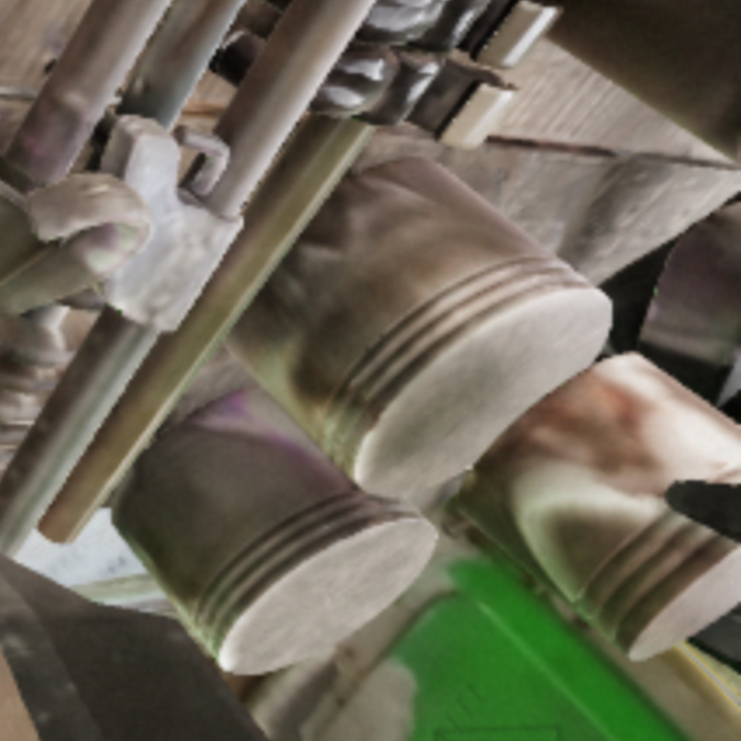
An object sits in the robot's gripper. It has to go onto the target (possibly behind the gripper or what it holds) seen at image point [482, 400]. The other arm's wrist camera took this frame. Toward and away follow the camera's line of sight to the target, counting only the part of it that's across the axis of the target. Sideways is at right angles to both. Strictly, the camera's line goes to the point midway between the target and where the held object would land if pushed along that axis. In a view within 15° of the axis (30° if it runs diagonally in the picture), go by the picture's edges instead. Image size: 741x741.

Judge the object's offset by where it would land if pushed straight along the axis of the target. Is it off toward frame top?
Yes
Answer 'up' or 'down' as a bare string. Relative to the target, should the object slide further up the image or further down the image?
down
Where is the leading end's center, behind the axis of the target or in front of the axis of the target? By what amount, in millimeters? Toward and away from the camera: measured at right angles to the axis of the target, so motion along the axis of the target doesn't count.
Hard to tell from this view: probably between 13.0 mm in front and 2.0 mm in front. I'd look again from closer, or from another side.
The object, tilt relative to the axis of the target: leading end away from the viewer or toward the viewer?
toward
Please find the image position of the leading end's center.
(547, 436)
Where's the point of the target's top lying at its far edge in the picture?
(521, 435)
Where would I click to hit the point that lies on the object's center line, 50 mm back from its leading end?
(725, 576)
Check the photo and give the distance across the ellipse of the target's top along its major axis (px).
314 px
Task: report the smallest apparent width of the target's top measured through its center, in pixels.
111 px
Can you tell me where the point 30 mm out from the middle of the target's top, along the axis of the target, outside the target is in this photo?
(567, 478)
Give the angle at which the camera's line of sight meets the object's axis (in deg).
73.9°
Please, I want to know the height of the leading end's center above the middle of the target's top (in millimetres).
20.4 mm
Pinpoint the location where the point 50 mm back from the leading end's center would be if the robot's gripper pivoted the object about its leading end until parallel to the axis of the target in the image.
(711, 583)
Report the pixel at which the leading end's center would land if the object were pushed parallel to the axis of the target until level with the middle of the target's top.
(489, 383)
